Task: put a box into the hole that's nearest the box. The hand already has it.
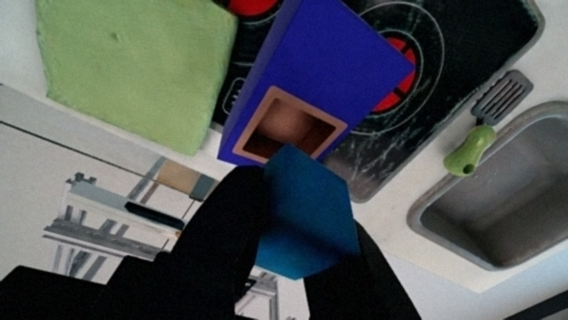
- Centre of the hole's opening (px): (288, 139)
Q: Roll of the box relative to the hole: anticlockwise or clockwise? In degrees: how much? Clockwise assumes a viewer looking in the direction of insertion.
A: Clockwise, 6 degrees
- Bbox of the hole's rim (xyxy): [241, 96, 337, 169]
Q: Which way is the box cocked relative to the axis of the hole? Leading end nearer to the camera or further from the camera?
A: Further
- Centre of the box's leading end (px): (293, 182)
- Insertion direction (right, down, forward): [-0.06, -0.74, 0.67]
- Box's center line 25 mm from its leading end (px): (289, 241)
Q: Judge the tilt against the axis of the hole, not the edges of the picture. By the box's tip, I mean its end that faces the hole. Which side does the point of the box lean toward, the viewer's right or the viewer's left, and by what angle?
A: The viewer's right, 8°
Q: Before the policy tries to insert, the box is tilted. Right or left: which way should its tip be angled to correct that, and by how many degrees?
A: Left, 8 degrees
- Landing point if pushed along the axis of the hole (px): (289, 139)
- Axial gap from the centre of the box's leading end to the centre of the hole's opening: 25.7 mm
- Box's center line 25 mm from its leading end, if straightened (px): (300, 245)
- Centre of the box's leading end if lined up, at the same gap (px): (292, 182)
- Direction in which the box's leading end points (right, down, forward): [0.08, -0.67, 0.74]
